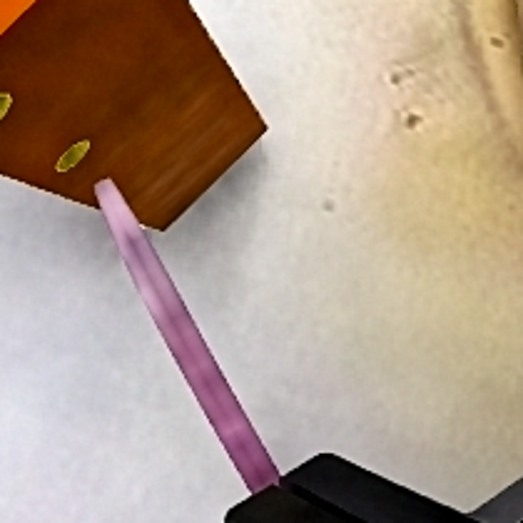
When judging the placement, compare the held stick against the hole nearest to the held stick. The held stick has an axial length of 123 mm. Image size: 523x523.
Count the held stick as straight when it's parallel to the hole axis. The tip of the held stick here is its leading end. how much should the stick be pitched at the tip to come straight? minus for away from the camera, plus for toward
-6°

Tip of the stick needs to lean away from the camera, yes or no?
Yes

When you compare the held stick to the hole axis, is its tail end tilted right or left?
Left

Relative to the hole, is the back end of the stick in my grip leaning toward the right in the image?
No

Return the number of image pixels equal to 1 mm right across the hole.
7.9

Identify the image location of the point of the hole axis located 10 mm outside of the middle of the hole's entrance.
(124, 213)

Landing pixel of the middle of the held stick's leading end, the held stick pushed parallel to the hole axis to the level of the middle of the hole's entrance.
(76, 154)

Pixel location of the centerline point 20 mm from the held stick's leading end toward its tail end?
(177, 327)

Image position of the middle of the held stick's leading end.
(101, 182)

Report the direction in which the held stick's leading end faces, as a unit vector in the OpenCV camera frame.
[-0.48, -0.85, 0.21]

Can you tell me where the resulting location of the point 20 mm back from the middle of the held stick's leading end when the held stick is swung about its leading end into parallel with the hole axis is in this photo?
(211, 301)

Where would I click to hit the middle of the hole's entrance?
(73, 156)

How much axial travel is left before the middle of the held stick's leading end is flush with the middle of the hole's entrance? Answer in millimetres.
5.0 mm

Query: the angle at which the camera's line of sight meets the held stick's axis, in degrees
79
